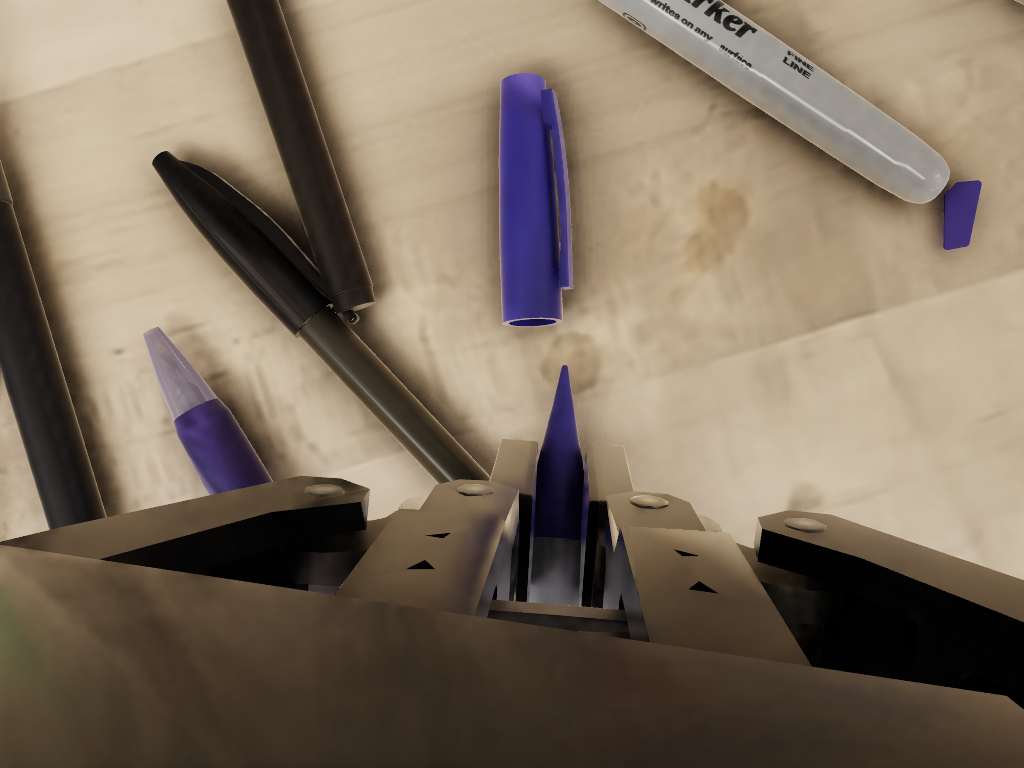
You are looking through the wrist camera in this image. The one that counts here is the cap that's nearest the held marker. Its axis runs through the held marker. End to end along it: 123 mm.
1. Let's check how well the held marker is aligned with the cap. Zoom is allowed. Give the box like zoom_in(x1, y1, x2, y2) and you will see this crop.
zoom_in(440, 210, 730, 500)
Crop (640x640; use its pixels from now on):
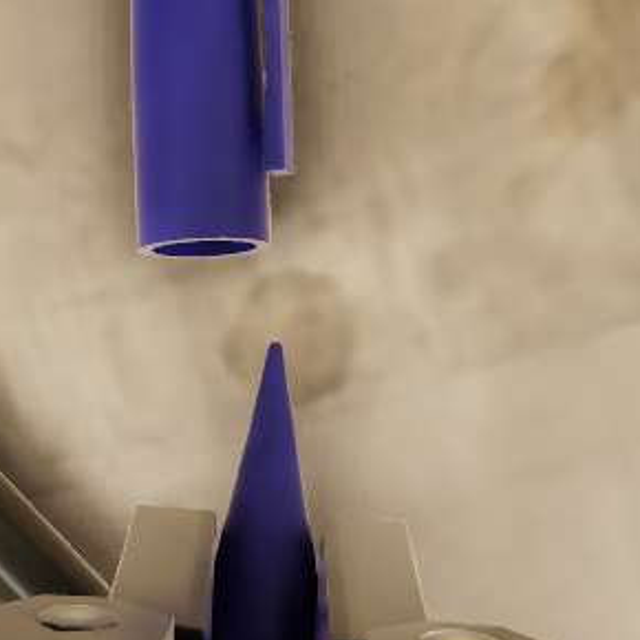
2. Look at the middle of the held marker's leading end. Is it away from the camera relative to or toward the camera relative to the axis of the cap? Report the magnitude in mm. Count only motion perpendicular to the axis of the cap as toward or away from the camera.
toward, 7.6 mm
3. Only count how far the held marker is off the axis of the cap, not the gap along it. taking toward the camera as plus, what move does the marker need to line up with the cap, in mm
-7.6 mm
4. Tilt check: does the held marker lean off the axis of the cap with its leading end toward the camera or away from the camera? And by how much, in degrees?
away, 11.2°
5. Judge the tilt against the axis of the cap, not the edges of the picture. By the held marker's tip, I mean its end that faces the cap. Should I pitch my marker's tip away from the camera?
No.
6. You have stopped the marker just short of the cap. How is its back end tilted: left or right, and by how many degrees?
Left, 5.2°
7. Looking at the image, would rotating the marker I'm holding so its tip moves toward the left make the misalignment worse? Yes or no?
No
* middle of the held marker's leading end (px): (275, 343)
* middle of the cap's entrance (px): (204, 248)
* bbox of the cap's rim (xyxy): [151, 240, 257, 256]
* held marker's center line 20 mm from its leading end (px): (264, 580)
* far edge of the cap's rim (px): (205, 256)
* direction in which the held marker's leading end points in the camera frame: [0.06, -0.96, 0.27]
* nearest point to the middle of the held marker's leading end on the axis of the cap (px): (208, 354)
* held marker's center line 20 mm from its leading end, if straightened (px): (286, 584)
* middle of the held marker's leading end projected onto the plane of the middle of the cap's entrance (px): (271, 232)
